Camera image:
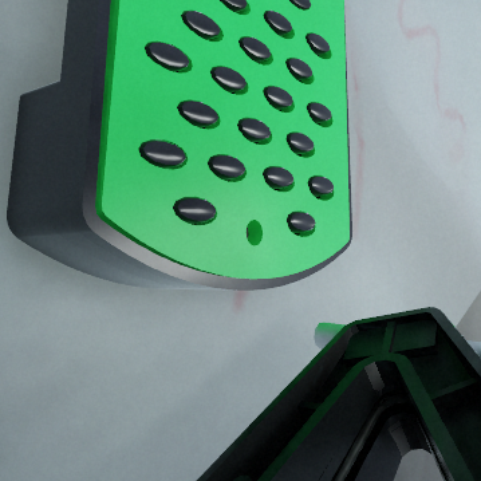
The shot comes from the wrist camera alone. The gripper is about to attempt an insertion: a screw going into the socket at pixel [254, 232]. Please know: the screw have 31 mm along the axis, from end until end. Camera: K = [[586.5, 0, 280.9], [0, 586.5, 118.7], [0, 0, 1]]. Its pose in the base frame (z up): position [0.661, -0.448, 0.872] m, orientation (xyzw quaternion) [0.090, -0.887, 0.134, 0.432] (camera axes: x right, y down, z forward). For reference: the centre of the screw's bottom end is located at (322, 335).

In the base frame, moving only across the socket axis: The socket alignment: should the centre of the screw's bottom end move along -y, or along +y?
-y
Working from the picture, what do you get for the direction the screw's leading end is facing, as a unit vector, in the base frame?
[-0.09, -0.05, -0.99]
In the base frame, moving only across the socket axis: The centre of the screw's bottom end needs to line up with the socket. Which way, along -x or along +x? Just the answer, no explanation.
+x
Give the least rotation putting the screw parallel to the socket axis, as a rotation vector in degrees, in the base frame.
[3, -5, 0]
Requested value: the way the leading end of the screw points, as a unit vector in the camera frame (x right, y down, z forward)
[-0.73, 0.13, 0.67]
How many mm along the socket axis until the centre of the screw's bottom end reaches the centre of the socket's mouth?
11.3 mm
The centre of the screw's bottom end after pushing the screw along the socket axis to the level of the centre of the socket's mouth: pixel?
(264, 331)
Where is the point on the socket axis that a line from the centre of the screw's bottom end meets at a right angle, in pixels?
(309, 229)
